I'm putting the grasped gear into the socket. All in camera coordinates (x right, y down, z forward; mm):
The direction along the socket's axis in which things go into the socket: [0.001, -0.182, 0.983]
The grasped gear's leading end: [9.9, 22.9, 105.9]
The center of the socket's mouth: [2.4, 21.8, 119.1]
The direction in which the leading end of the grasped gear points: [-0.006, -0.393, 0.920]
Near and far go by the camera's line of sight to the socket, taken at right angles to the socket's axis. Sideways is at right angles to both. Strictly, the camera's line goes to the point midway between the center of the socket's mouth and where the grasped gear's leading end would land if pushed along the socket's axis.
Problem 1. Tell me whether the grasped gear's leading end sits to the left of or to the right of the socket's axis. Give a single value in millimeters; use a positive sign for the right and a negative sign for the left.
7.6
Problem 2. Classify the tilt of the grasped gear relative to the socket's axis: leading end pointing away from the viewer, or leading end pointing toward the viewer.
Toward
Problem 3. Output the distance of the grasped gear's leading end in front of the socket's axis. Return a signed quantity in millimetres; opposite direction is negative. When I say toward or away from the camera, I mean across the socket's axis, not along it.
0.3
